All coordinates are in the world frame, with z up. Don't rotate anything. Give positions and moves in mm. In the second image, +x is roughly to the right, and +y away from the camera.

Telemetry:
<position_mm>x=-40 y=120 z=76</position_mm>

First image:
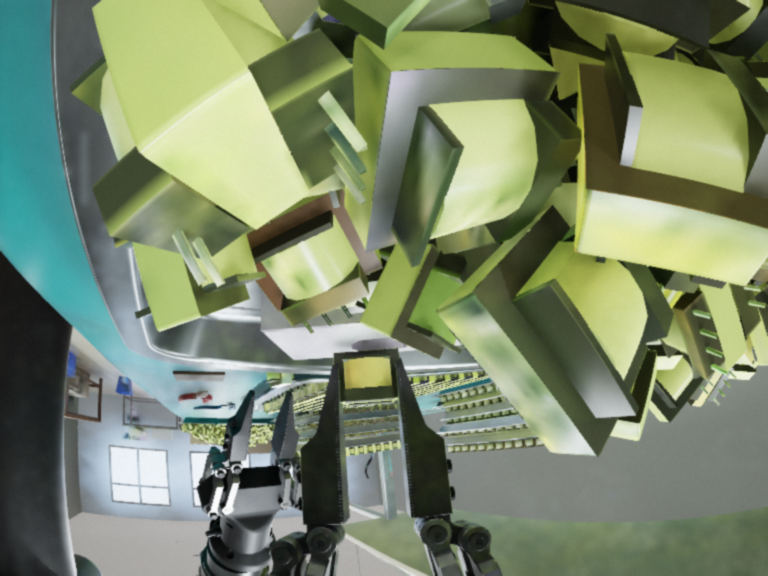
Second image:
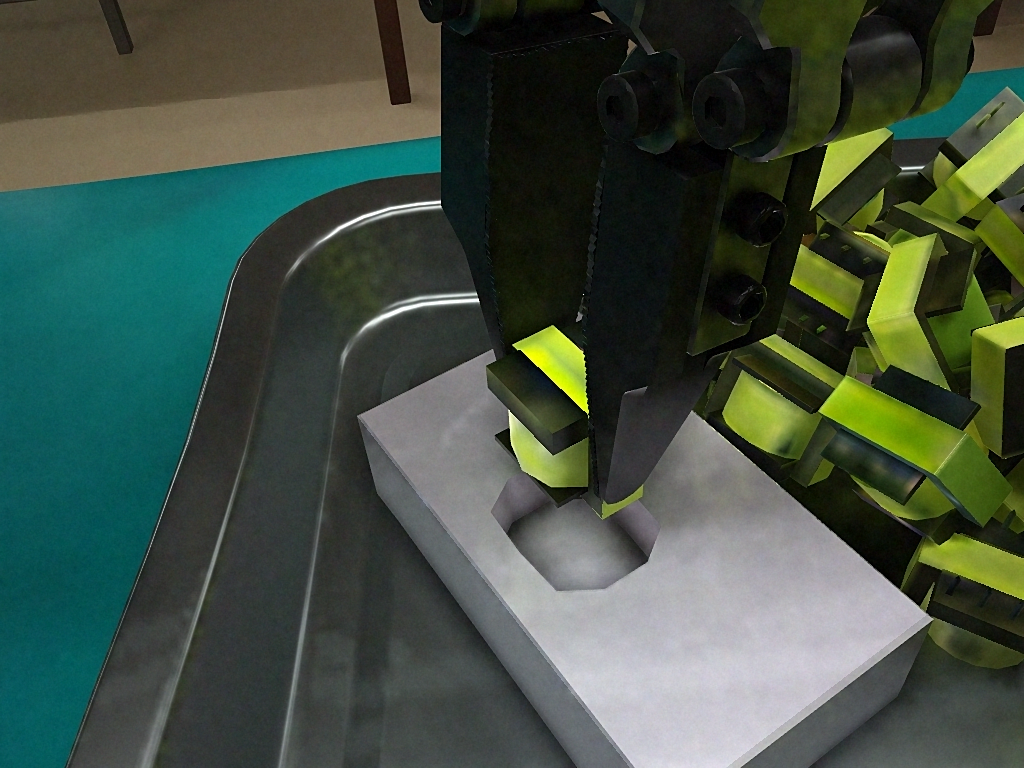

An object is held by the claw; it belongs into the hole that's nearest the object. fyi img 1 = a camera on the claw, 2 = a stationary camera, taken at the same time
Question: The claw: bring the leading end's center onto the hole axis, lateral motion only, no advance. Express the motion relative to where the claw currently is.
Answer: x=0 y=-9 z=0
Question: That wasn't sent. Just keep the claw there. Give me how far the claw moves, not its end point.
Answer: x=0 y=0 z=0
